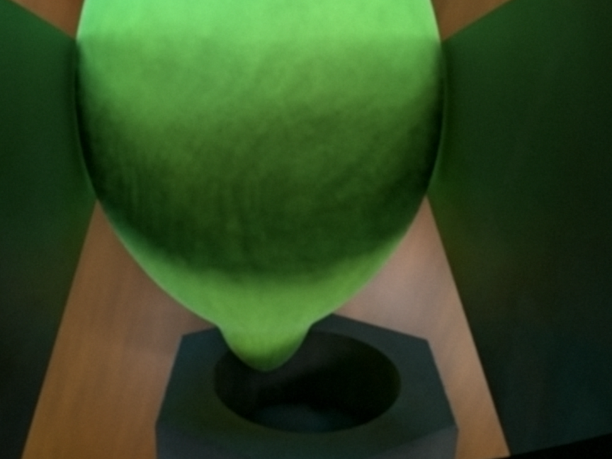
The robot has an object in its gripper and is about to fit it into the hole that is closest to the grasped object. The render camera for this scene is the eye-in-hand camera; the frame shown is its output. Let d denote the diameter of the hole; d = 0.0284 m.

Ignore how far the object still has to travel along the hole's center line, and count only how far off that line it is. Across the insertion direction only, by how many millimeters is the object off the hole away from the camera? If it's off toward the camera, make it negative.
-1 mm

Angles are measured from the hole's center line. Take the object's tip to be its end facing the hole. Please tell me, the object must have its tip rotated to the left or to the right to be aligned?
To the left.

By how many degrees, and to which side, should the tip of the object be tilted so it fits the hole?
1.5° to the left

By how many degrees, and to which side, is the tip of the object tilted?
1.5° to the right

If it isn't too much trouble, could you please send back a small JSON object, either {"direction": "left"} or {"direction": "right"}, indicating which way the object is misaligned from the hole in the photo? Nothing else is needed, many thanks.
{"direction": "left"}

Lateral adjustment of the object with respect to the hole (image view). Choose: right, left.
Right

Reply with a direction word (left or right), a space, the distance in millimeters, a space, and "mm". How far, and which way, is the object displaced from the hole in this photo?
left 6 mm

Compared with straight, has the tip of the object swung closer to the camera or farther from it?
closer

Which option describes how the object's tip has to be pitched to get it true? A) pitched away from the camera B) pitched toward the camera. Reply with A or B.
A
